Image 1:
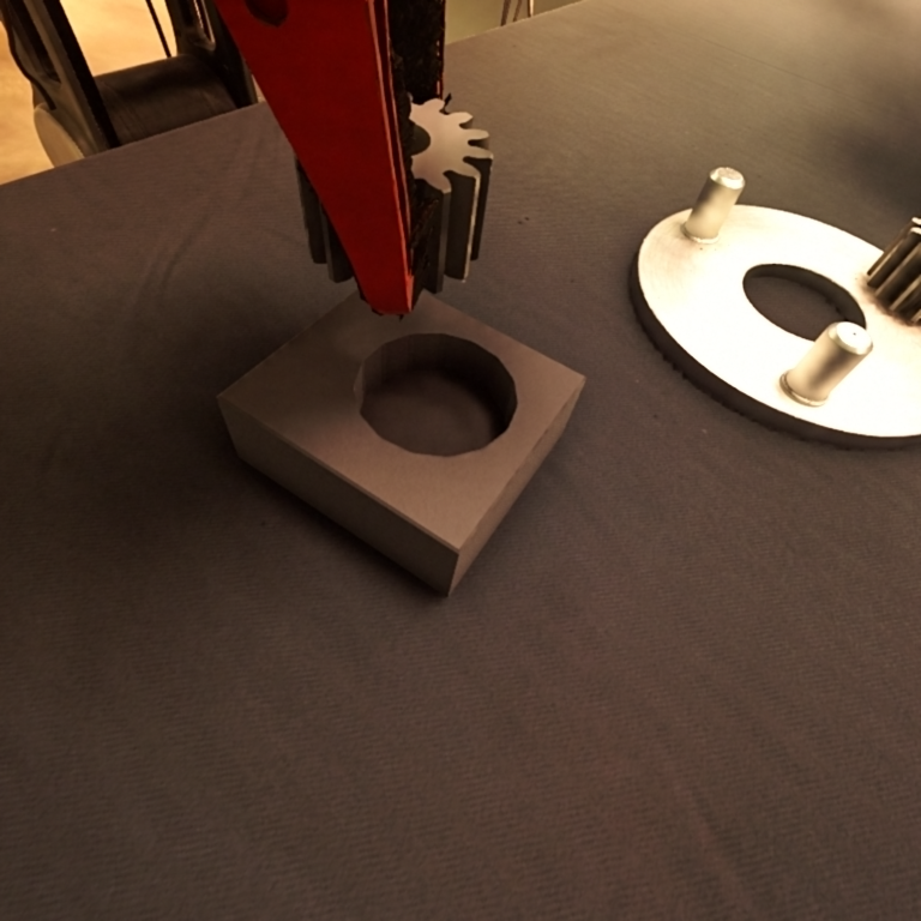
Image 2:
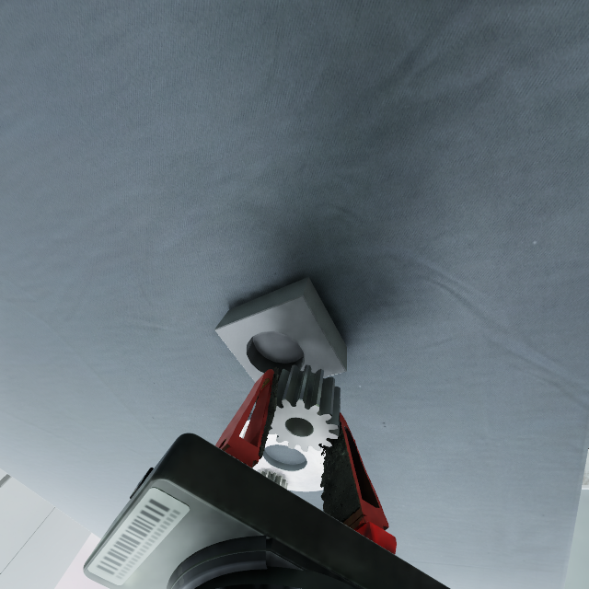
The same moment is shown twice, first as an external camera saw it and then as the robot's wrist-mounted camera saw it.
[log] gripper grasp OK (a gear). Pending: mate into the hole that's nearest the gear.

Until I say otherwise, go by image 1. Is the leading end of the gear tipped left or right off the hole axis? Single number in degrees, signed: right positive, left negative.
+1
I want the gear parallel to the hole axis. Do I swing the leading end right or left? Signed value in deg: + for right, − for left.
-1
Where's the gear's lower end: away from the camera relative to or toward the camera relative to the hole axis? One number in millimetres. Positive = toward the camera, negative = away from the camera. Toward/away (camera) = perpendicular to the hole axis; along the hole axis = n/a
-23
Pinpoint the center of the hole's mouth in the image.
[437, 389]
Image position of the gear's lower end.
[394, 242]
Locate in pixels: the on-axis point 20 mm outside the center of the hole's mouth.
[443, 333]
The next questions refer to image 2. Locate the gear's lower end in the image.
[306, 390]
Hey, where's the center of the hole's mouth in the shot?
[274, 355]
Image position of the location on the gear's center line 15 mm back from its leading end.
[302, 410]
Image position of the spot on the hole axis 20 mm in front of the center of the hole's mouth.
[267, 376]
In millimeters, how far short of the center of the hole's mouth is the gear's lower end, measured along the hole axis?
27 mm
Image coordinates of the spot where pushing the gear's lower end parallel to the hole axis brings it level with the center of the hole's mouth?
[311, 359]
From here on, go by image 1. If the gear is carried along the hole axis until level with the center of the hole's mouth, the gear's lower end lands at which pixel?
[393, 325]
